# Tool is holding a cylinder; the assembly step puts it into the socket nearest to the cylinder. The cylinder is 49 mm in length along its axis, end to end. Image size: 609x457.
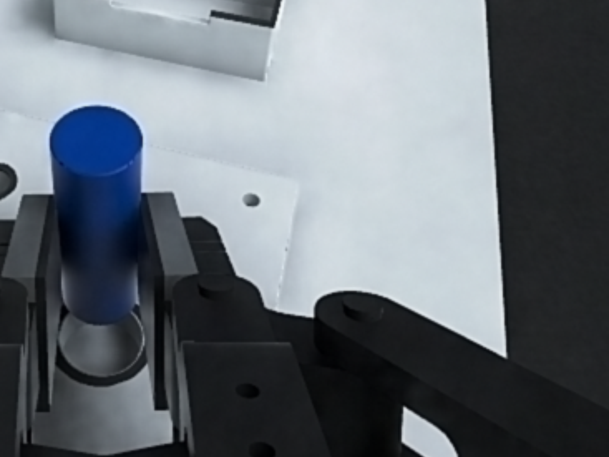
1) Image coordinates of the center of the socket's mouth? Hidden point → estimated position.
(101, 336)

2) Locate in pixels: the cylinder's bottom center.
(100, 291)

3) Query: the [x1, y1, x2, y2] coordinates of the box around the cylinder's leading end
[62, 258, 138, 326]

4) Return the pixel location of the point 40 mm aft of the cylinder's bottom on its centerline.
(96, 171)

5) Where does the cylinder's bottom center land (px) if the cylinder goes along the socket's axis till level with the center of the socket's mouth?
(100, 298)

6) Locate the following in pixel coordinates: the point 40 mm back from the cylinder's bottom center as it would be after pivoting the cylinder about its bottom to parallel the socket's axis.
(100, 161)

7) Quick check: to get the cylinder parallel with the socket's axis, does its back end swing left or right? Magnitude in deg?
Right, 0.9°

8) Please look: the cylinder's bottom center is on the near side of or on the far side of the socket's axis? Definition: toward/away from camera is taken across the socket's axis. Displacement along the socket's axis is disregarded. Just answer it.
Far side

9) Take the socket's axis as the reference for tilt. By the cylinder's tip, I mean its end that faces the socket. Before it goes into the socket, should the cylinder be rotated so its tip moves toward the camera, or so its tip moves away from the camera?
It should be rotated so its tip moves toward the camera.

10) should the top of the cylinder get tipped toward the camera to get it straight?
no

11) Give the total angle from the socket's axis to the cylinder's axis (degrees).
3.6°
